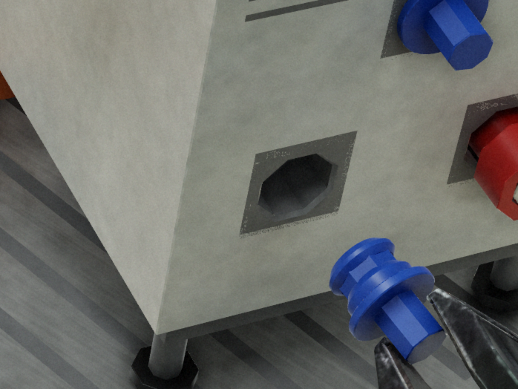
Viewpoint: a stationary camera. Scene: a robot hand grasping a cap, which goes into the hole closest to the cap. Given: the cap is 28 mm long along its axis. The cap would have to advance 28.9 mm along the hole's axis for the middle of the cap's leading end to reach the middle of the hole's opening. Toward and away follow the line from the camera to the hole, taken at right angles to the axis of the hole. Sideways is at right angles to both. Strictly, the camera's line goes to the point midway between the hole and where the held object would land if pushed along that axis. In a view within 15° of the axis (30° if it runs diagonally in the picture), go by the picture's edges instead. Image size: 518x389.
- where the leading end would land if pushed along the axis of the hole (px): [300, 175]
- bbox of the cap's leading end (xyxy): [325, 233, 385, 284]
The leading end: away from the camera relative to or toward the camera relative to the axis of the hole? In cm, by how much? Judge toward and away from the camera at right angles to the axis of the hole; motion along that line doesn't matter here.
toward, 0.28 cm
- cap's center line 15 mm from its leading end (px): [393, 306]
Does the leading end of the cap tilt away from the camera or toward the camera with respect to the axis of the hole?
toward
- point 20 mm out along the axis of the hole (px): [334, 243]
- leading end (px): [355, 259]
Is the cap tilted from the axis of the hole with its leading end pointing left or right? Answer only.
left
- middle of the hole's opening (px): [297, 186]
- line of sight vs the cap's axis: 68 deg
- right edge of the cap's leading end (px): [384, 236]
